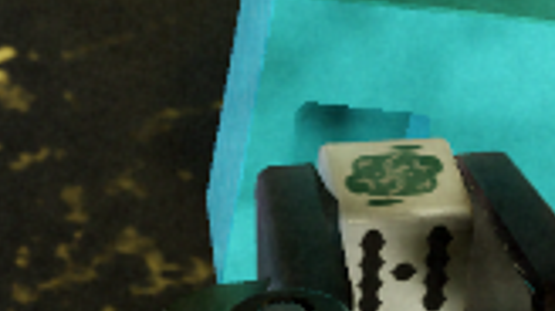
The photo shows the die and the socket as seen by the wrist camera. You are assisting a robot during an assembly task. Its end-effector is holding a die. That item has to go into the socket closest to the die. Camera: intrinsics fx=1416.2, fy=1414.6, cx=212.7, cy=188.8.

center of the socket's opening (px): (353, 167)
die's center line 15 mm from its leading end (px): (403, 264)
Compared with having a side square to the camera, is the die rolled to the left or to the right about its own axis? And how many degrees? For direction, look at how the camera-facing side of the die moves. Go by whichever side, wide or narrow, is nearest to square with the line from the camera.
right, 18°
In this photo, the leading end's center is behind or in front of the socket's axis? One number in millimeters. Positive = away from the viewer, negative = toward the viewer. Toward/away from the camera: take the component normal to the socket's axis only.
-3
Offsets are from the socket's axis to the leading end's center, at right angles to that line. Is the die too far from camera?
No
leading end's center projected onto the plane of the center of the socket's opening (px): (364, 146)
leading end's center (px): (379, 190)
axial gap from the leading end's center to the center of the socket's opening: 11 mm
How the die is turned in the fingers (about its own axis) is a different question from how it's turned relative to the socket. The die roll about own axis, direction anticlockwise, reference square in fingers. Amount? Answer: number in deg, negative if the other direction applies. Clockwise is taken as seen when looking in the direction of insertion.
-1
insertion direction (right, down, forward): [-0.07, -0.52, 0.85]
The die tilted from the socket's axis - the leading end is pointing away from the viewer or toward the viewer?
toward
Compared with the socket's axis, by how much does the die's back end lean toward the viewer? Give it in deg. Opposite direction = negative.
-3
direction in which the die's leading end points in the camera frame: [-0.09, -0.56, 0.82]
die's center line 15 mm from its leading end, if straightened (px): (401, 259)
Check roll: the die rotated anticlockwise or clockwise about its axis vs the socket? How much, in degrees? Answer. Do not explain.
anticlockwise, 9°
